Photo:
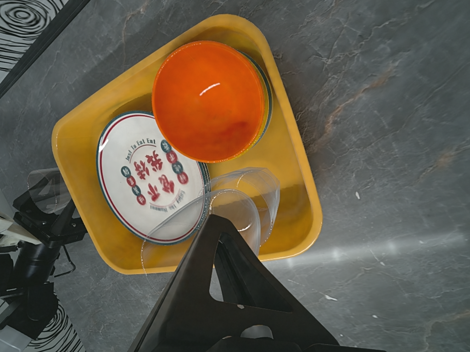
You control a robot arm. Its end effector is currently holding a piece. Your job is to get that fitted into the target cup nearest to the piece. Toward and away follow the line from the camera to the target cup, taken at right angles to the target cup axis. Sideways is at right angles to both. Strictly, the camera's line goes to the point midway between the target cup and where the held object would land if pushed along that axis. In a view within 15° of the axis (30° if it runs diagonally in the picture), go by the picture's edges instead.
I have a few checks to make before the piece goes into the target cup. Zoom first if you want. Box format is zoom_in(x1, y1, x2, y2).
zoom_in(160, 100, 330, 270)
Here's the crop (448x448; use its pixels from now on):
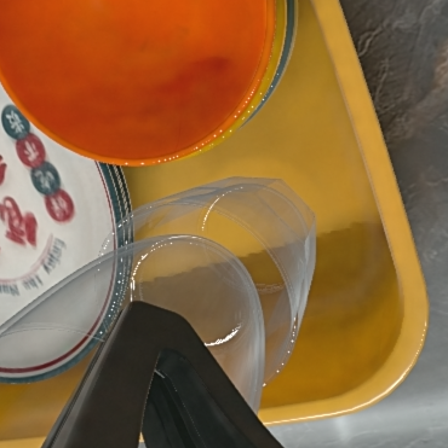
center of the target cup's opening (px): x=189, y=305
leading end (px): x=192, y=294
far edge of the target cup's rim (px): x=132, y=362
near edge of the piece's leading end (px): x=233, y=252
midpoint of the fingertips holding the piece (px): x=141, y=333
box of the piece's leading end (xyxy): [132, 233, 258, 351]
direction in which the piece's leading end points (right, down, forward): [0.31, -0.34, 0.89]
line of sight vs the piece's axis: 34.2°
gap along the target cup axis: 11 mm
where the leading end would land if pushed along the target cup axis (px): x=204, y=282
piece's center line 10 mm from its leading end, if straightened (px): x=181, y=306
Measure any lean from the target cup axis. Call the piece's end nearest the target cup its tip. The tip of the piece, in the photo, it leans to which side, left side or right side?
left
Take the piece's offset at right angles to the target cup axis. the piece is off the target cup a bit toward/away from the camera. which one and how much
toward, 12 mm
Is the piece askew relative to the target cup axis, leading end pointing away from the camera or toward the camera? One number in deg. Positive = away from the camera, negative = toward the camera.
-0.2
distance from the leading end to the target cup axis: 12 mm
